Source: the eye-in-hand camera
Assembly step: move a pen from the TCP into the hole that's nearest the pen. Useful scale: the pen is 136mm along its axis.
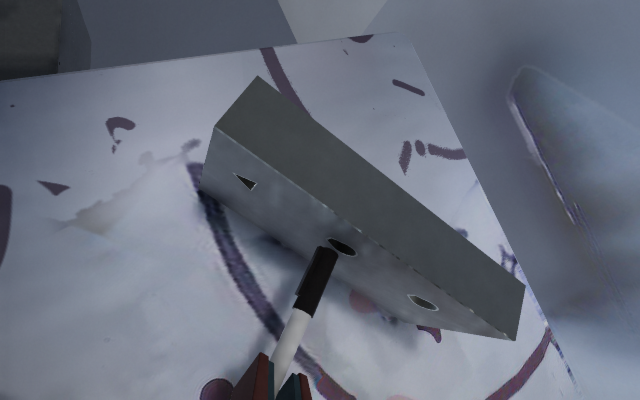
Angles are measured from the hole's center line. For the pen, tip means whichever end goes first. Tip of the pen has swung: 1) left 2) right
1

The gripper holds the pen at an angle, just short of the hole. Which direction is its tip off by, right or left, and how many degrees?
Left, 2 degrees

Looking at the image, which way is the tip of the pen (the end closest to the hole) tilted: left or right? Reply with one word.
left

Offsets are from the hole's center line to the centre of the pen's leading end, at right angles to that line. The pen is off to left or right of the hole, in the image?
Left

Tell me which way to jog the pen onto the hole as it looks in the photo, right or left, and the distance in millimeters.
Right, 5.3 millimeters

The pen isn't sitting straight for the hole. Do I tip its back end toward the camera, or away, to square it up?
Away

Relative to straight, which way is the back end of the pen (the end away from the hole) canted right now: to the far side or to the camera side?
Camera side

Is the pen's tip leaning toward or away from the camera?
It's leaning away from the camera.
